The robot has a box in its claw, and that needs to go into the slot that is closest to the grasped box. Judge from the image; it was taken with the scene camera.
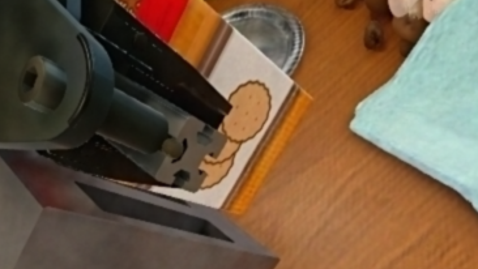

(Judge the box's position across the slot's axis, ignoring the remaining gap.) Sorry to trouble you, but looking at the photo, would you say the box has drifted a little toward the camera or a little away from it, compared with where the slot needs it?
toward
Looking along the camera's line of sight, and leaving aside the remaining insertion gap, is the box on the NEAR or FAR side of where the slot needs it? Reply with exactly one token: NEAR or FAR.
NEAR
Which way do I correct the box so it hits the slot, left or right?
right
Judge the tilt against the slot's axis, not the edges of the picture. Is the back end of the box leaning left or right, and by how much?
Left, 2°
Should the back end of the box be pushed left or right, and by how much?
Right, 2°
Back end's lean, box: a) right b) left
b
